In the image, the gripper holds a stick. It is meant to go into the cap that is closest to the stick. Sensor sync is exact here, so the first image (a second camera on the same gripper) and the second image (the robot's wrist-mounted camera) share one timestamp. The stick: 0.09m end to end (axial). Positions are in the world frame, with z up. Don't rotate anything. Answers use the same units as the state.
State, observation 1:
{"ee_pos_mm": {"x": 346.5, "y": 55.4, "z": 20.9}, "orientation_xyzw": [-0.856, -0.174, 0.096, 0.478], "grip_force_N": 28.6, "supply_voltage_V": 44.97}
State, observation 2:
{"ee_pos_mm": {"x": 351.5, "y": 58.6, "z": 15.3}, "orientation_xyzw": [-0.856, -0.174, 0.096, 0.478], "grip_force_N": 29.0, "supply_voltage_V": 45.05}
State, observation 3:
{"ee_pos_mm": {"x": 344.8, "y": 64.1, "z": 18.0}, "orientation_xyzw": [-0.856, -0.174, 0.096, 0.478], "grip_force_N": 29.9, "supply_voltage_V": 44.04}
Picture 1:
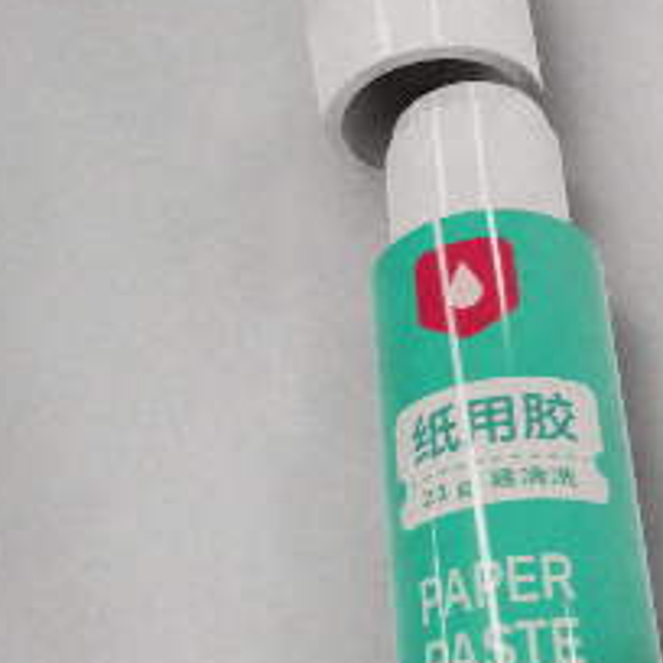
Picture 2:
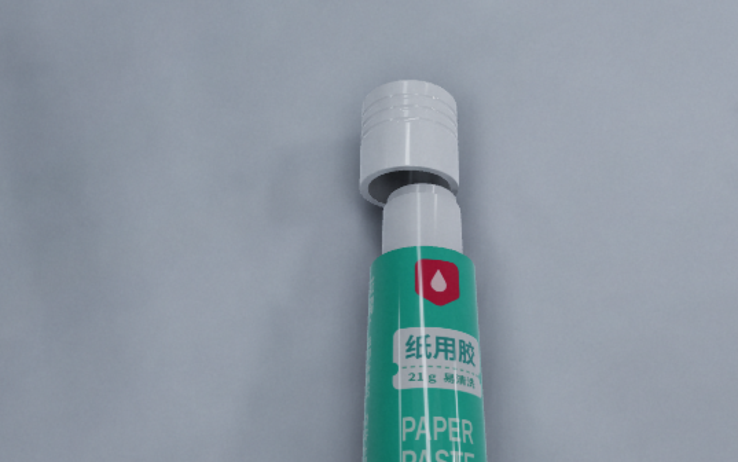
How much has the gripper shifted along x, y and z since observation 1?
{"x": -1.7, "y": 8.7, "z": -2.9}
